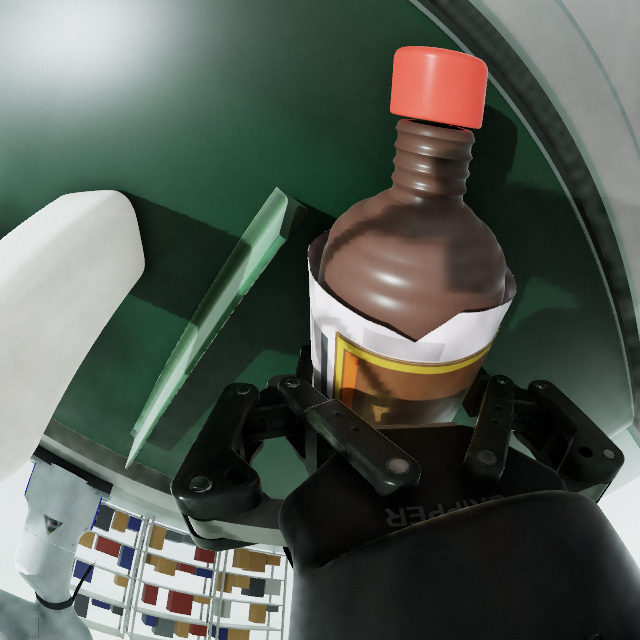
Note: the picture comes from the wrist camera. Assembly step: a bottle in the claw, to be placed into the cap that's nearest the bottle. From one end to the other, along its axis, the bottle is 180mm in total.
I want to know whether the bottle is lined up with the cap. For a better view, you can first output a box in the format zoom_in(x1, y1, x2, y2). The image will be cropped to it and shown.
zoom_in(250, 40, 580, 370)
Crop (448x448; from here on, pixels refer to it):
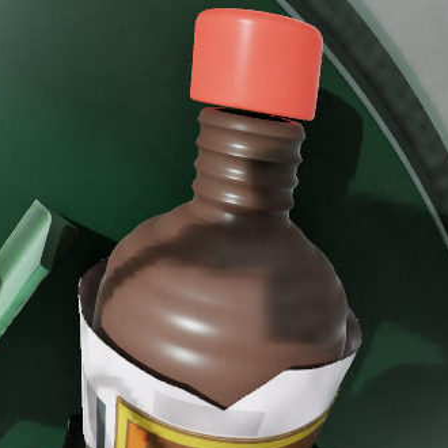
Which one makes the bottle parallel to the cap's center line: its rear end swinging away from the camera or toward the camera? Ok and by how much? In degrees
0 degrees
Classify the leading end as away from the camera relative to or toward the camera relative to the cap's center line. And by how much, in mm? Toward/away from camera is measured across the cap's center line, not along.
Hard to tell from this view: probably between 22.0 mm toward and 5.0 mm away. I'd look again from closer, or from another side.
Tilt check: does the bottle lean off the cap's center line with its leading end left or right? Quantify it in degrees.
0 degrees
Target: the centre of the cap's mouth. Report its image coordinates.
(252, 107)
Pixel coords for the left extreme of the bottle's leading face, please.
(200, 107)
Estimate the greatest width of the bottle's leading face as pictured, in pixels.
107 px
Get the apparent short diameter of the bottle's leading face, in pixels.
7 px
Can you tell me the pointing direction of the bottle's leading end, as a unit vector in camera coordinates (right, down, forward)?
[0.00, -0.76, -0.65]
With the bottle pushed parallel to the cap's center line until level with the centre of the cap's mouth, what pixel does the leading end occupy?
(254, 107)
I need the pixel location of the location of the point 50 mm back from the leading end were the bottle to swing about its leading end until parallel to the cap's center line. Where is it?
(222, 305)
